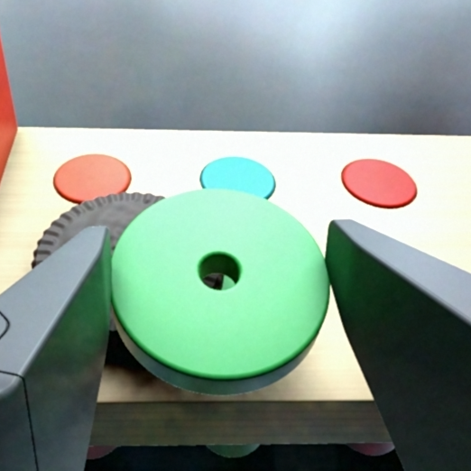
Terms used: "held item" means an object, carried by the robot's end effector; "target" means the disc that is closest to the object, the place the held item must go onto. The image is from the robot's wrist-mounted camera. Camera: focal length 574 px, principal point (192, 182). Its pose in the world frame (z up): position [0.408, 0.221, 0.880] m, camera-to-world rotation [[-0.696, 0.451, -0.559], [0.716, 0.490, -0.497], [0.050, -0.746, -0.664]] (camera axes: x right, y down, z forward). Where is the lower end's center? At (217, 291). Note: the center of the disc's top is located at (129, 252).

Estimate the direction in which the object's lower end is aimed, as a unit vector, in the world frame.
[-0.10, -0.07, -0.99]
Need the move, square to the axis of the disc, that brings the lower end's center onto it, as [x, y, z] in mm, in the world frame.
[1.3, -25.9, 0.0]
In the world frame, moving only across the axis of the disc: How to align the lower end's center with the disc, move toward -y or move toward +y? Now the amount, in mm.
-y, 25.9 mm
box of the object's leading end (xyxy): [111, 209, 322, 396]
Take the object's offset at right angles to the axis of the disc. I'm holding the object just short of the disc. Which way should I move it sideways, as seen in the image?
Left.
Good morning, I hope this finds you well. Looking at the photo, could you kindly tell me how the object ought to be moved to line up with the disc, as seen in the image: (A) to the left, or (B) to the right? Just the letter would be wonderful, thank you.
A
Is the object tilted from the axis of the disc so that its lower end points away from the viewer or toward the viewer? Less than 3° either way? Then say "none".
away
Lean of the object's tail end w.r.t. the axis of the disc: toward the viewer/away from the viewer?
toward
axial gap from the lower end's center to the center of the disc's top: 8.4 mm
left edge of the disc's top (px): (34, 249)
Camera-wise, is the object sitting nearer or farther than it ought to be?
nearer
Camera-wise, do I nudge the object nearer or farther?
farther
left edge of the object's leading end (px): (111, 289)
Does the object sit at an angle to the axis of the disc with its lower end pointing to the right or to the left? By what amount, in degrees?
right, 1.1°
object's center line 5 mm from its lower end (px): (218, 278)
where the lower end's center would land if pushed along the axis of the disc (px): (214, 316)
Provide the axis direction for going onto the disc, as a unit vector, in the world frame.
[0.00, 0.00, -1.00]
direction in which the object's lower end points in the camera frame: [-0.03, 0.66, 0.75]
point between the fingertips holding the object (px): (211, 248)
